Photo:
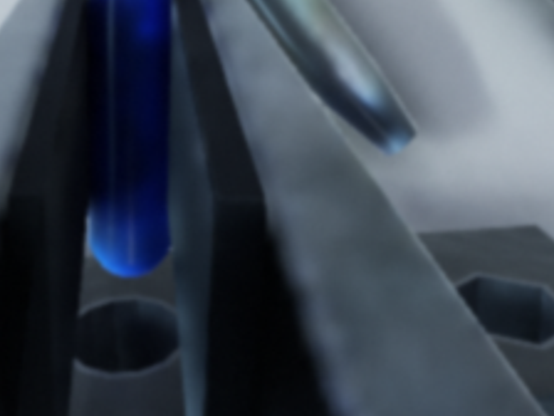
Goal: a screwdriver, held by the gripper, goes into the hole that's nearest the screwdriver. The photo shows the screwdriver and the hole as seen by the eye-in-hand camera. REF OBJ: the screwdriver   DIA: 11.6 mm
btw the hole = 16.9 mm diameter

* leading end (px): (130, 259)
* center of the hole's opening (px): (124, 333)
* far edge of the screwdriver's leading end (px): (128, 239)
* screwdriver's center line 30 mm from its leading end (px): (131, 50)
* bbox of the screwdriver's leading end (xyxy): [95, 239, 165, 280]
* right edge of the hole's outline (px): (183, 327)

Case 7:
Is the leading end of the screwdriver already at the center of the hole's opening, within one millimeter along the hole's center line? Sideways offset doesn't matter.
no
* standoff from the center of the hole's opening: 12 mm
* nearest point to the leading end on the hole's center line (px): (117, 258)
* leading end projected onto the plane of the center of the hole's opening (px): (137, 335)

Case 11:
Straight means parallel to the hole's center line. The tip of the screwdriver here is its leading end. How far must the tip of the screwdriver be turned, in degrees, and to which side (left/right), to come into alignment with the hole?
5 degrees, right

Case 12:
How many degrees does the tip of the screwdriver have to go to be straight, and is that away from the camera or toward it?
5°, toward the camera

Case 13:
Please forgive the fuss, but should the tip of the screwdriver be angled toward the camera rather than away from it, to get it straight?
Yes
